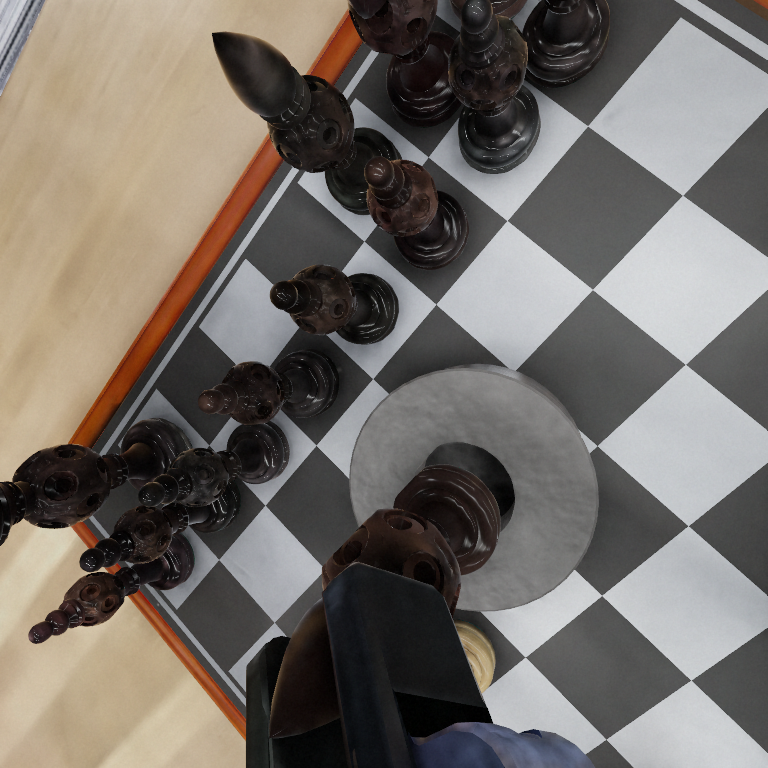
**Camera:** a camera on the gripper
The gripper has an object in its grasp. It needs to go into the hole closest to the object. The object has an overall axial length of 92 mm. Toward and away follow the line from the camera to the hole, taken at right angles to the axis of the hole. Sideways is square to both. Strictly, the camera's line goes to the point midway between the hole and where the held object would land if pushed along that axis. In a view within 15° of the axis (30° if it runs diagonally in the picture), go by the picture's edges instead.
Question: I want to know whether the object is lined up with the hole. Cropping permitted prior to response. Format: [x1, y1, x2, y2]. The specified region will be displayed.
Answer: [150, 318, 600, 768]
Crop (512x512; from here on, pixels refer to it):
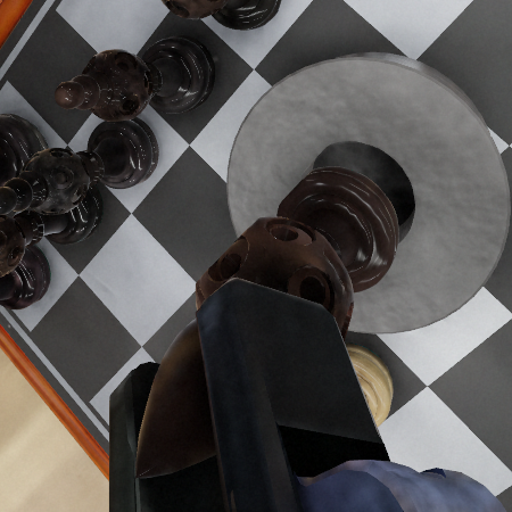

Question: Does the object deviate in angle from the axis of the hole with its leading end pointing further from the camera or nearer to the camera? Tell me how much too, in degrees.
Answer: 1 deg further

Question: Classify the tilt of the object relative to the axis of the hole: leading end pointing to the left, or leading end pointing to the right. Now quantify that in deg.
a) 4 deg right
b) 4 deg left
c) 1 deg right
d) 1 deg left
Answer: a

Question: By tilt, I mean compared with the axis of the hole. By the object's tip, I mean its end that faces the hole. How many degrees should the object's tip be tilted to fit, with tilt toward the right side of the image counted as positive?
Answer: -4°

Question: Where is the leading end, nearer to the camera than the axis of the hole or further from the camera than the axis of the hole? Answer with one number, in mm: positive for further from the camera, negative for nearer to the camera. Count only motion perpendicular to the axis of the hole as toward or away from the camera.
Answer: +5.0

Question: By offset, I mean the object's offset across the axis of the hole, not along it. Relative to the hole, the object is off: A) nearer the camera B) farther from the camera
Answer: B

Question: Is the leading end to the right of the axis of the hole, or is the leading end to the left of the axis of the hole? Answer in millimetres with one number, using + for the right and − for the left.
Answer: -0.5
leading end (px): x=341, y=223
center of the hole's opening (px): x=356, y=198
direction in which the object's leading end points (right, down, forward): [0.37, -0.04, 0.93]
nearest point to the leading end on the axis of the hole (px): x=351, y=208
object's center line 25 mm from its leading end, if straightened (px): x=321, y=262
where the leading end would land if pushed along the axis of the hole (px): x=347, y=212
